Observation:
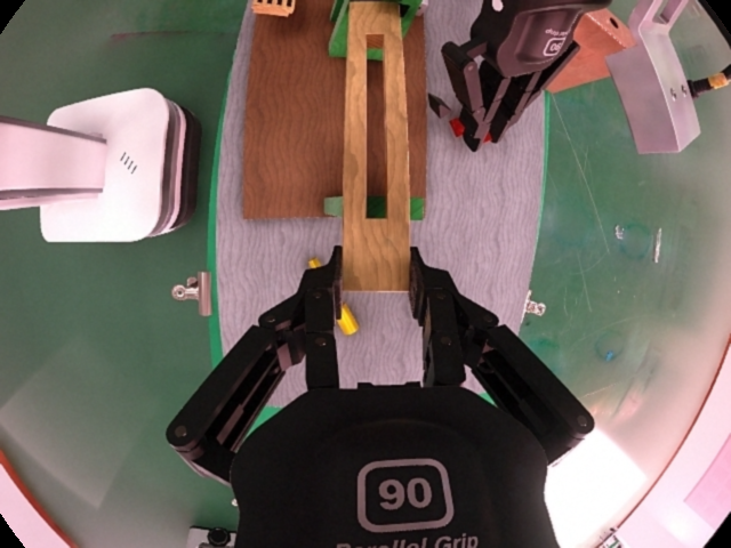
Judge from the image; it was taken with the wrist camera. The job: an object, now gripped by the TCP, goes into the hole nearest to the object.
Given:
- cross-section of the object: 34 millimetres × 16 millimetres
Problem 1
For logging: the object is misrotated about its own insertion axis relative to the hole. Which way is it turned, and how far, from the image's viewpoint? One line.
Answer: counterclockwise 12.0 degrees
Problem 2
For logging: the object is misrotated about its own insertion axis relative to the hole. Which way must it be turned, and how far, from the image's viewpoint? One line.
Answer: clockwise 12.0 degrees
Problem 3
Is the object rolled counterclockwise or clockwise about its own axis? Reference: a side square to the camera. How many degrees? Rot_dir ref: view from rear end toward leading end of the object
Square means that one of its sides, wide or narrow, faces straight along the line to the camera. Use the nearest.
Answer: clockwise, 0.9°
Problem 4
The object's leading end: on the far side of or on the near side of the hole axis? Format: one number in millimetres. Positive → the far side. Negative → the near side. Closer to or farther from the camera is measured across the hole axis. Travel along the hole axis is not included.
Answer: -1.9
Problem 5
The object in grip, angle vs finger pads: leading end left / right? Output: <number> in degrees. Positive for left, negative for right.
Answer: 0.1
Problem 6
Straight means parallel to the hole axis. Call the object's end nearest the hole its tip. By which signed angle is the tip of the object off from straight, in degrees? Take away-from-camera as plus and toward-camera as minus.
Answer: +12.7°
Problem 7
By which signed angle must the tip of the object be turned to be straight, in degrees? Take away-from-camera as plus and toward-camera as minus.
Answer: -12.7°
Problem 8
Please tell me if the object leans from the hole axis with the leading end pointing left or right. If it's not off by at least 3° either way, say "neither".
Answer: neither
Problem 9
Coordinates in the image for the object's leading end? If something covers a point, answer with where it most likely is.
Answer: (374, 8)
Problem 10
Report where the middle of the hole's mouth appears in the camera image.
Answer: (383, 8)
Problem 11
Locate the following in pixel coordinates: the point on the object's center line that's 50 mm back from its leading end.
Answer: (374, 55)
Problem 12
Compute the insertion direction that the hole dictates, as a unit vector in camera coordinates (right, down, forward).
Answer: [0.02, -0.97, -0.24]
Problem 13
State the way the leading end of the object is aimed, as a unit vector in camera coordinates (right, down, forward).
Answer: [0.00, -1.00, -0.02]
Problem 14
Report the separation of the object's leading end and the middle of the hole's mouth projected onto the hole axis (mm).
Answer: 2.1 mm
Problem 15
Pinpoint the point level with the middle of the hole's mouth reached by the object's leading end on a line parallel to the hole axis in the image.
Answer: (374, 6)
